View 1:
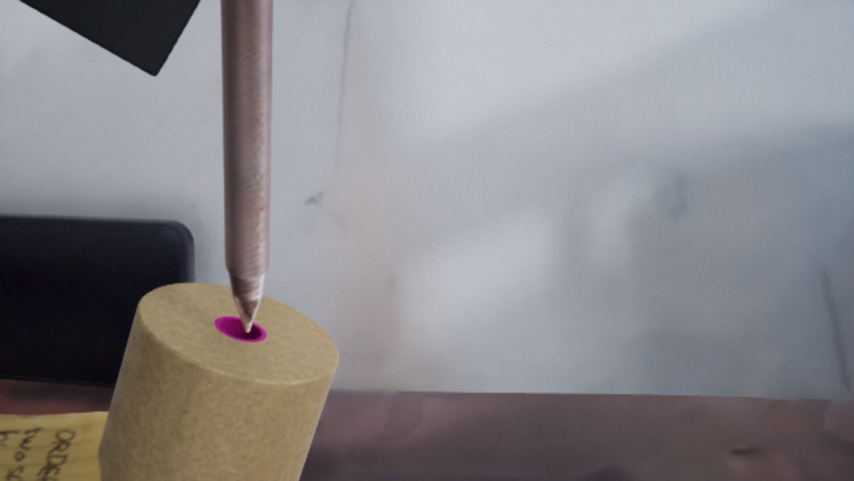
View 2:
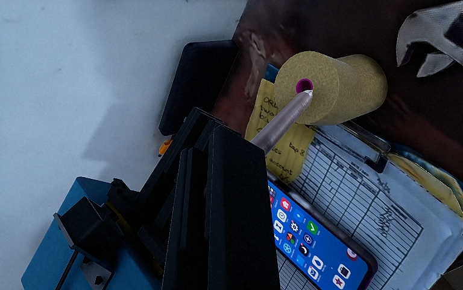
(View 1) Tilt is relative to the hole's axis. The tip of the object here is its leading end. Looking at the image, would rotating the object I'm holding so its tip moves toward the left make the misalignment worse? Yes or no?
No

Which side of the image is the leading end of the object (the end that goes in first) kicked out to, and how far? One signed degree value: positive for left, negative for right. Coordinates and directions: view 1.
-12.1°

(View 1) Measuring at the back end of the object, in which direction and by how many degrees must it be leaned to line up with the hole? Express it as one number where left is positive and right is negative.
-12.1°

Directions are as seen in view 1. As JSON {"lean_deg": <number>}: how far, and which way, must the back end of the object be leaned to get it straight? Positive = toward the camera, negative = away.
{"lean_deg": -21.4}

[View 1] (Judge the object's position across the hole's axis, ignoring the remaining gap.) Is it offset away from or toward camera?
Toward

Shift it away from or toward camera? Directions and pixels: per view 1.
Away

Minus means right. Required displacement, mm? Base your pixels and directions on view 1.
1.7 mm

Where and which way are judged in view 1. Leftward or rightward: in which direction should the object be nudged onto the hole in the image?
Leftward

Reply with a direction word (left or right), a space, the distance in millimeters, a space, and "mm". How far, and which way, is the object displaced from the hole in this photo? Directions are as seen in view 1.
right 1.7 mm
